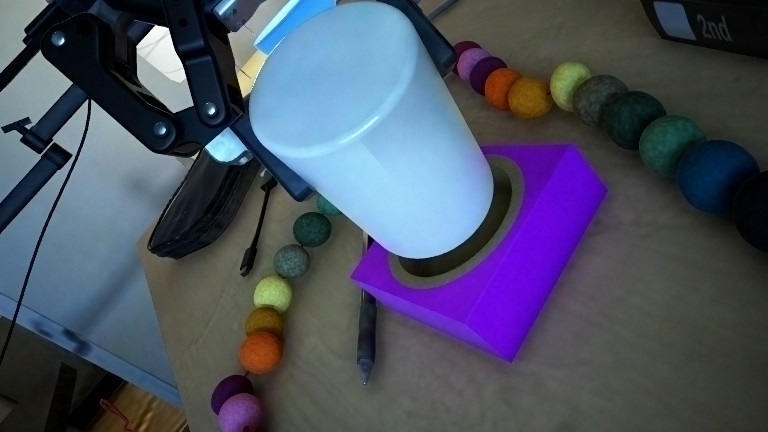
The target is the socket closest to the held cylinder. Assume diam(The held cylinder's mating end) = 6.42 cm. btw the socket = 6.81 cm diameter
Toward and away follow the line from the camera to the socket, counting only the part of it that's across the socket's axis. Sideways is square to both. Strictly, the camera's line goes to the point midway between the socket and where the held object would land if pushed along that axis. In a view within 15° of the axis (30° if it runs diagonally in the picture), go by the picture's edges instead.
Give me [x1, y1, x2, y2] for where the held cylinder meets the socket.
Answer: [220, 12, 640, 432]
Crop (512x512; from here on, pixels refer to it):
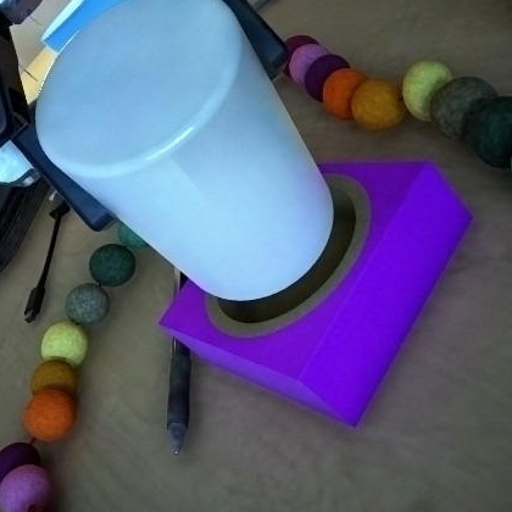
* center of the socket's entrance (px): (281, 250)
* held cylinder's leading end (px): (254, 226)
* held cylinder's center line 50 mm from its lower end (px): (198, 155)
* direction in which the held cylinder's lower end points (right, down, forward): [0.44, 0.44, 0.78]
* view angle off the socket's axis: 57°
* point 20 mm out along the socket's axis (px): (250, 220)
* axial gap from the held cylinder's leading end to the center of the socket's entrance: 16.2 mm
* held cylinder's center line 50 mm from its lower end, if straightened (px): (167, 140)
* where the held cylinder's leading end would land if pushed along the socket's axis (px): (279, 251)
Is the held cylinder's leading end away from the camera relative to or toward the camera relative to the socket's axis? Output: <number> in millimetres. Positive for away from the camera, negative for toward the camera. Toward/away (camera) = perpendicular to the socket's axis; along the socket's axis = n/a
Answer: +0.8
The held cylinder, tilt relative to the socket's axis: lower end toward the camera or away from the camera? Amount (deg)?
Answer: away, 23°
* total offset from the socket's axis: 1.0 mm
